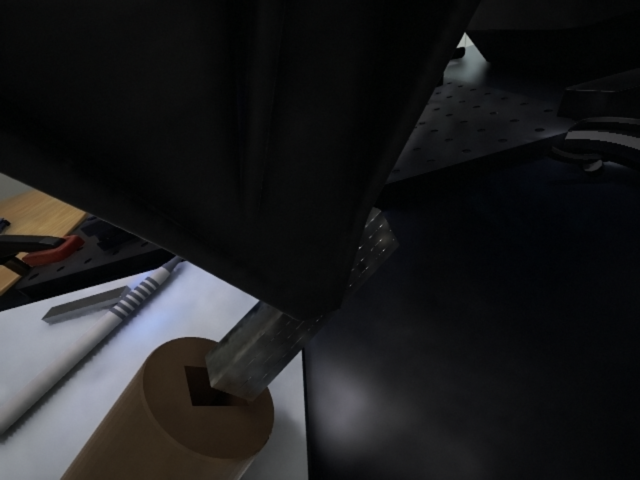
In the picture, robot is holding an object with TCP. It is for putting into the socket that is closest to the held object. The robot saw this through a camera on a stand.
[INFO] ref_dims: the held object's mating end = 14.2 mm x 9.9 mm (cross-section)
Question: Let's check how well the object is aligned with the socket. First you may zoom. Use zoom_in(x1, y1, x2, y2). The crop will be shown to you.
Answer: zoom_in(140, 290, 310, 460)
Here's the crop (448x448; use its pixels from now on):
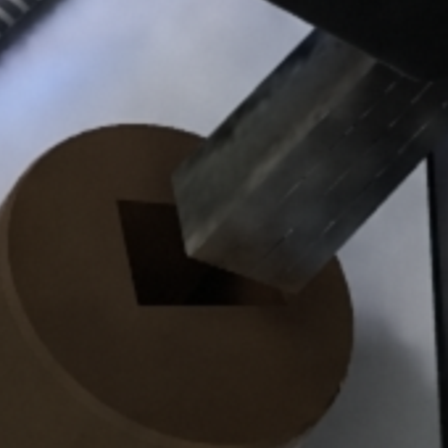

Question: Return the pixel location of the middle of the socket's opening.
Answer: x=202, y=253

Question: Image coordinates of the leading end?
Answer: x=232, y=237

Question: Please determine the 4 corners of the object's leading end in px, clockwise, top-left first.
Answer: x=168, y=176, x=270, y=218, x=295, y=296, x=183, y=261

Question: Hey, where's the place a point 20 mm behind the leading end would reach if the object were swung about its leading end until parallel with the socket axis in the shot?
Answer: x=351, y=73

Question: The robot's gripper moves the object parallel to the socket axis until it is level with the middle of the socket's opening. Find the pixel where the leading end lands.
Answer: x=206, y=271

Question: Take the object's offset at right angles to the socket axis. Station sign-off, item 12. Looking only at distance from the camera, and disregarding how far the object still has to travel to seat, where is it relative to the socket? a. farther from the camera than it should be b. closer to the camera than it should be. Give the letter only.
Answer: b

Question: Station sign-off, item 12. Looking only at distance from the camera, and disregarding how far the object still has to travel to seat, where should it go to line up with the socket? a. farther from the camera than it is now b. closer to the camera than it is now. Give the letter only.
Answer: a

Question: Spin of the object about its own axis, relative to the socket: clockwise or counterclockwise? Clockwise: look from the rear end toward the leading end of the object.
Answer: clockwise

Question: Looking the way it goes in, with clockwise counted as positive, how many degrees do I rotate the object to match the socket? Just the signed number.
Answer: -4

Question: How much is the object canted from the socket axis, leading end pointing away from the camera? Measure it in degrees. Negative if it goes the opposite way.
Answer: -7

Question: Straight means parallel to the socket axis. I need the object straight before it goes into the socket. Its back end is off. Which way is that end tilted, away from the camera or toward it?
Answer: Away from the camera.

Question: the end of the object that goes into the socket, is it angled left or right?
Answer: left

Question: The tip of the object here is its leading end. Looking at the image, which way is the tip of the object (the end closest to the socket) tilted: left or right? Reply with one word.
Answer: left
